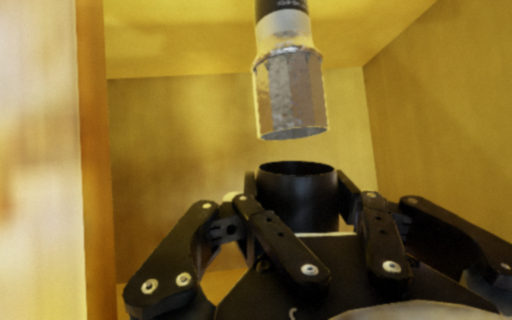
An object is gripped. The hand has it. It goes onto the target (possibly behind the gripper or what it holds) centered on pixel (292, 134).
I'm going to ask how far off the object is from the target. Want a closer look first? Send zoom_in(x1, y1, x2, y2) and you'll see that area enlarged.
zoom_in(220, 110, 400, 290)
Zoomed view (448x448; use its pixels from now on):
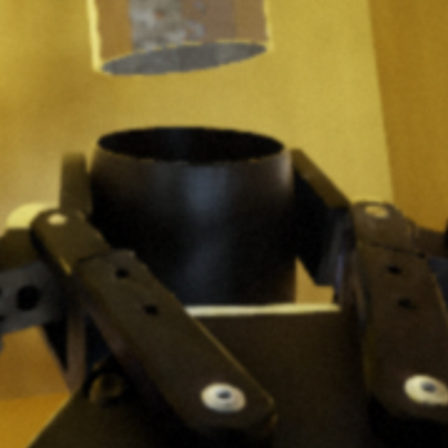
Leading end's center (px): (188, 141)
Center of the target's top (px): (181, 61)
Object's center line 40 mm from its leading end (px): (186, 282)
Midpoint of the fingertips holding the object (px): (175, 178)
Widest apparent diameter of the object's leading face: 198 px
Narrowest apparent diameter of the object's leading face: 40 px
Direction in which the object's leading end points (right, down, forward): [-0.01, -0.98, -0.17]
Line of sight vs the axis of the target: 81 degrees
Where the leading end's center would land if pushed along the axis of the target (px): (179, 55)
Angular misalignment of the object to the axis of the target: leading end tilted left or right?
Right
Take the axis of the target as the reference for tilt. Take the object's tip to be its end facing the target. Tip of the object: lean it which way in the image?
Left
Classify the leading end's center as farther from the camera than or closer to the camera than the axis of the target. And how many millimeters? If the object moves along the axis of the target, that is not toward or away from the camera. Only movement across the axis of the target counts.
Unclear from this view: probably between 22 mm closer and 4 mm closer. I'd look again from closer, or from another side.
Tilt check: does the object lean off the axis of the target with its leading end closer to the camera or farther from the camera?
Closer
